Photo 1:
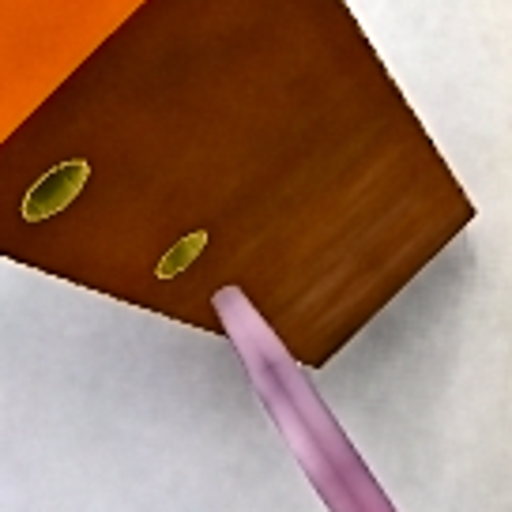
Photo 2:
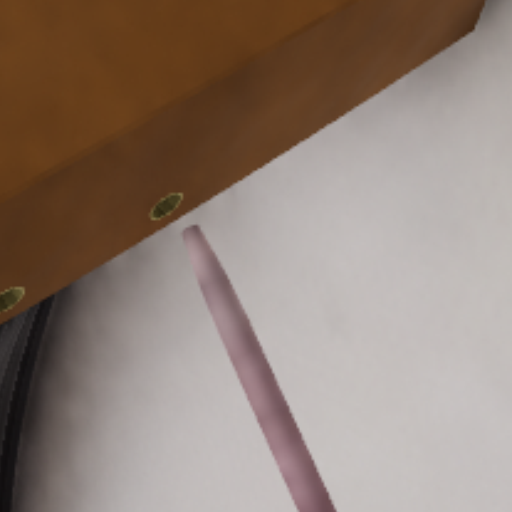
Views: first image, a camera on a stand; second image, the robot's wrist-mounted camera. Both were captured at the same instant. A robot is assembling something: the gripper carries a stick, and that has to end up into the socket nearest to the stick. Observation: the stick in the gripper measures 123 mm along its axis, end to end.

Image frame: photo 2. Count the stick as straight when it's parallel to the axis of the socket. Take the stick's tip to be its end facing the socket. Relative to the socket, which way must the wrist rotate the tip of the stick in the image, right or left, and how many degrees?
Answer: Left, 14 degrees
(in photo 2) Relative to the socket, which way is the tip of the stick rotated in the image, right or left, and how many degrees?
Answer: Right, 14 degrees
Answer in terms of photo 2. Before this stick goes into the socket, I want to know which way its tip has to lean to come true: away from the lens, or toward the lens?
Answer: Away from the lens
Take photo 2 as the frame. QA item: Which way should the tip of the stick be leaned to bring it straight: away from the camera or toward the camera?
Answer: The tip should be leaned 3° away from the camera.
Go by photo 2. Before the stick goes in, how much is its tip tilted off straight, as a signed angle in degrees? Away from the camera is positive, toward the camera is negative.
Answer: -3°
